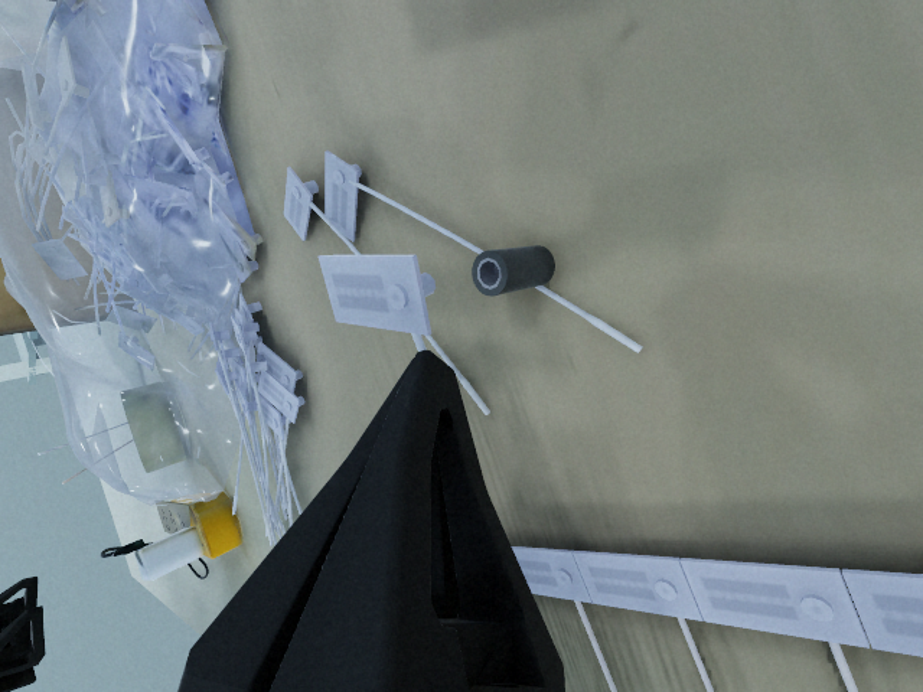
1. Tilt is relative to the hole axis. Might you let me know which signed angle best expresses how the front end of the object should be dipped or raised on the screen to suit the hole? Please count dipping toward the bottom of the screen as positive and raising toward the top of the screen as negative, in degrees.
+10.1°

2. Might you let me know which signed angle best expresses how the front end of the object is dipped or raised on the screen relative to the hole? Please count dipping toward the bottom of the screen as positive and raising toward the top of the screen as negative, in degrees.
-10.1°
